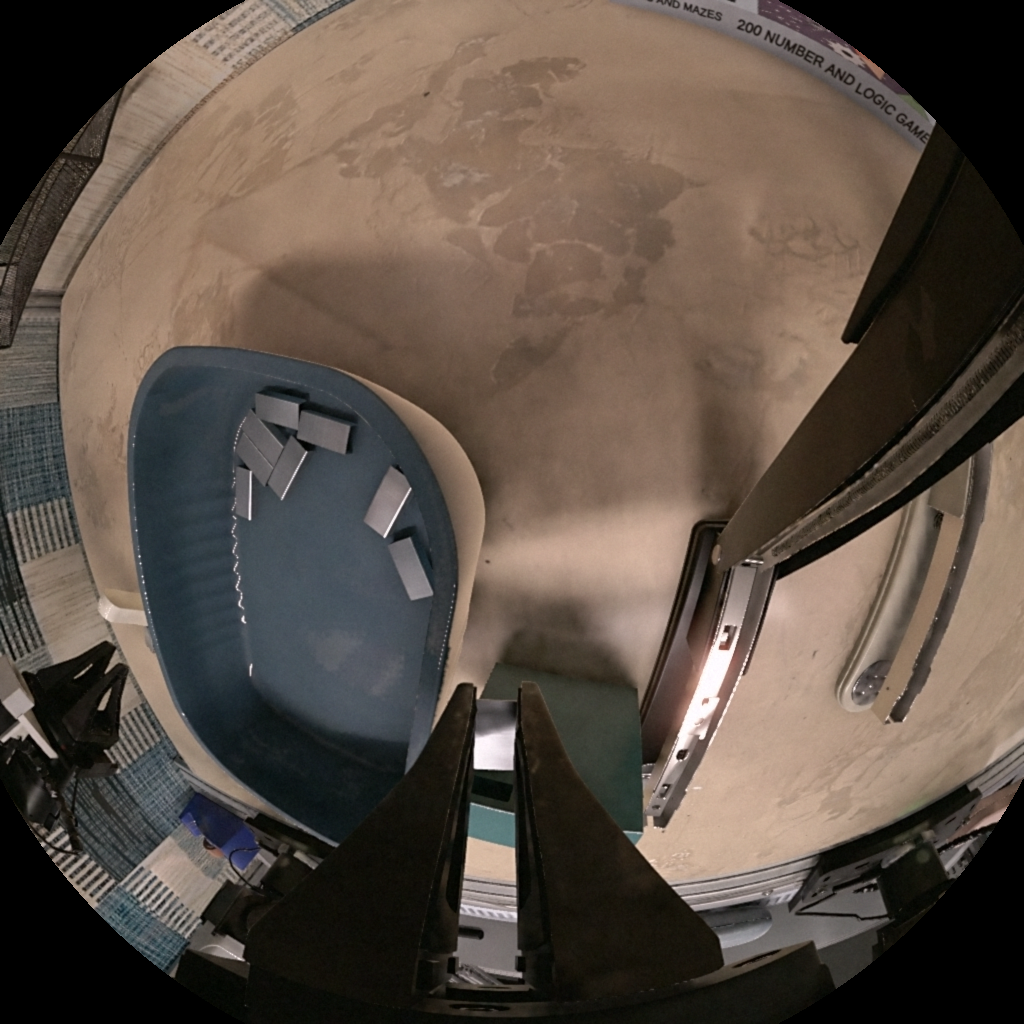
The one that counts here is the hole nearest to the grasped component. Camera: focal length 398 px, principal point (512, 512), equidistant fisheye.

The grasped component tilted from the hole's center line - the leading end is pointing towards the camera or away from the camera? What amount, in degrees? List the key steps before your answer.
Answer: If it were straight, the grasped component would be seen about 38° from end-on
It's seen about 43° from end-on
Its back end leans 43 - 38 = 5° away from the camera, so its leading end points towards the camera
=> 5° towards

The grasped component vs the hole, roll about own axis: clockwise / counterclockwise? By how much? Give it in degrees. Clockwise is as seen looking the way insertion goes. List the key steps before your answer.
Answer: Across its leading end, its midline runs from (473, 761) to (517, 762)
Matched to the hole, that would run from (474, 757) to (516, 766)
So it's rolled about 13° counterclockwise
=> 13° counterclockwise

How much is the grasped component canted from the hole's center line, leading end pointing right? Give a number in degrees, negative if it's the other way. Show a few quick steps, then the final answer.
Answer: Leading end at (495, 762)
20 mm back along its center line: (497, 712)
If it were straight, that would be at (501, 717)
The difference has a component of 4.7 px left
At about 3.79 px/mm, that's 4.7 / 3.79 = 1.2 mm
Its back end leans asin(1.2 / 20) = 3° that way, so its leading end points right
=> 3

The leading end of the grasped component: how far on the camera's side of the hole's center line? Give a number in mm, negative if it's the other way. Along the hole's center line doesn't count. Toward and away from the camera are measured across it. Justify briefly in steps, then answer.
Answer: Leading end at (495, 762), hole at (489, 788)
Gap along the axis ≈ 14.4 mm
Pushed straight in, it lands at (491, 788)
Its miss has a component of 0.4 px away from the camera
Scale that way ≈ 2.42 px/mm
Offset = 0.4 / 2.42 = 0.2 mm
=> -0.2
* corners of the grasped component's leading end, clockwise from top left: (473, 754), (516, 755), (517, 769), (472, 768)
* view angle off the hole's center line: 35°
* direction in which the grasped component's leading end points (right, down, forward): [-0.05, 0.98, 0.18]
